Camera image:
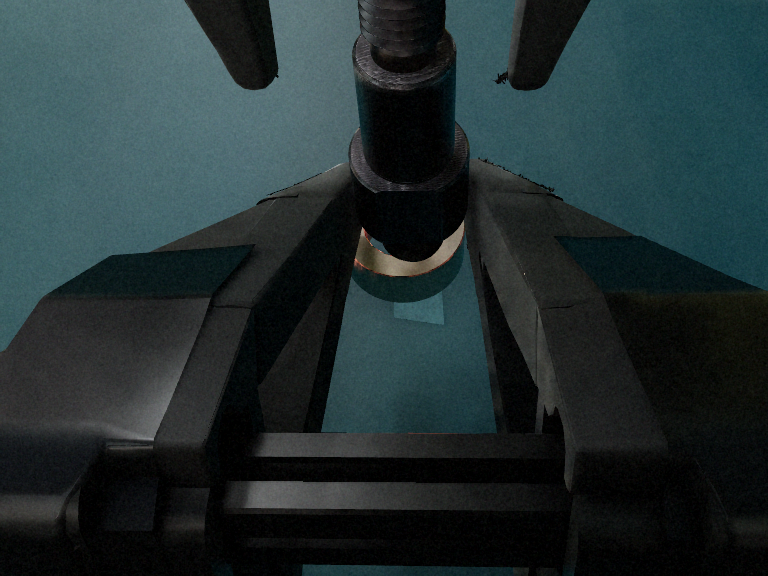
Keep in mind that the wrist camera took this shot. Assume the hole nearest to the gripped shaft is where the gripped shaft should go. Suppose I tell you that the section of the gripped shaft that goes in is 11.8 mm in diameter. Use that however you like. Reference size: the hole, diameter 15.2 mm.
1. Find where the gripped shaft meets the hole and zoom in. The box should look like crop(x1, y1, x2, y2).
crop(240, 0, 600, 360)
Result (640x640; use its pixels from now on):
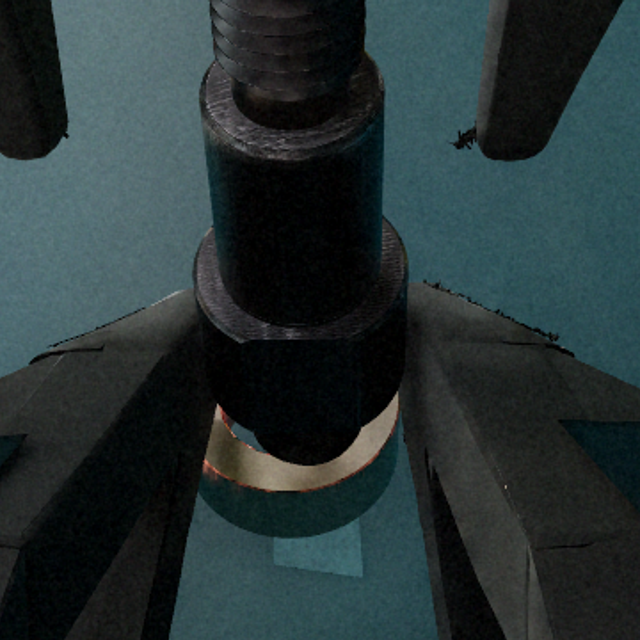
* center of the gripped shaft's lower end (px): x=305, y=425
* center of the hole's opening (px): x=288, y=398
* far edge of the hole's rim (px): x=286, y=342
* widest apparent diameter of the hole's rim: 136 px
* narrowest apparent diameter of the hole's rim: 112 px
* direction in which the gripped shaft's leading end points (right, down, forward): [0.05, 0.51, 0.86]
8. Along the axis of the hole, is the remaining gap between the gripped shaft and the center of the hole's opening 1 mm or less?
no
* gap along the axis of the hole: 5 mm
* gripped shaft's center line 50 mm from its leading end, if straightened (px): x=290, y=77
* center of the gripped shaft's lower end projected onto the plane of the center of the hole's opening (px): x=306, y=452
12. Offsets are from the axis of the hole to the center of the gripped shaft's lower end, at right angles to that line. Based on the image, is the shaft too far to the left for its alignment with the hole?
No
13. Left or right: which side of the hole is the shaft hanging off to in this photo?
right
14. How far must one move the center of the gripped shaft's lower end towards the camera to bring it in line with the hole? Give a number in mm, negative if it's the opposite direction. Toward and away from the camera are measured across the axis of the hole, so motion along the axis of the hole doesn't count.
-7
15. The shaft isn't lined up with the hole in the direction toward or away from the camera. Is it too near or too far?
Too near
